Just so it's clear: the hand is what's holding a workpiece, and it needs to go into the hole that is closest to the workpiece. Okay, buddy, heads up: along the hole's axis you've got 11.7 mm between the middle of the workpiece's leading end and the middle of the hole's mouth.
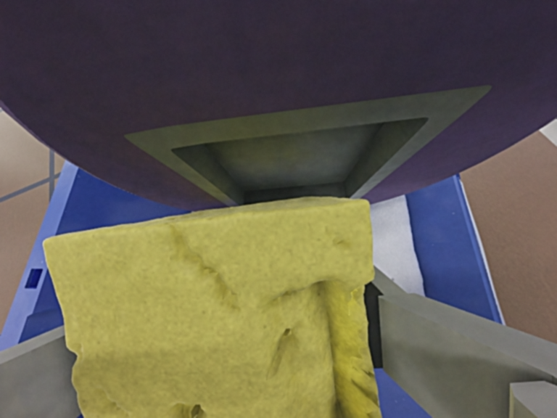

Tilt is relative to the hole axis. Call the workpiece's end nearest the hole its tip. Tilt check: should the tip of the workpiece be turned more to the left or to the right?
right

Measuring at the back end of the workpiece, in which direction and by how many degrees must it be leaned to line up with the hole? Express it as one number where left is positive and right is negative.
+5°

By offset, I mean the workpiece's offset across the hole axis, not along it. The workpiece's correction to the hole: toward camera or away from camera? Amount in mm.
Away from camera, 10.7 mm.

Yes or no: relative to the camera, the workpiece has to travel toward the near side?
No

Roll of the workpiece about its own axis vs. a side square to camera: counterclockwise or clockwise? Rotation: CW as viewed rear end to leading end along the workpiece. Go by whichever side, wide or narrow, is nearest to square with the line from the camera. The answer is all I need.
counterclockwise

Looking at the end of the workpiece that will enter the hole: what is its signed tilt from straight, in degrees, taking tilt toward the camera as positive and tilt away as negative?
19°

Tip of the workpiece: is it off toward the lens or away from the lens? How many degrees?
Toward the lens, 19°
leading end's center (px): [241, 206]
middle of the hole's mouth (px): [293, 185]
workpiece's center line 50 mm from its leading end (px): [260, 338]
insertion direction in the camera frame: [-0.06, -0.97, 0.26]
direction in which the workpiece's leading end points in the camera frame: [-0.13, -0.99, -0.07]
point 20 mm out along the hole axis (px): [297, 230]
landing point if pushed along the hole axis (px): [241, 175]
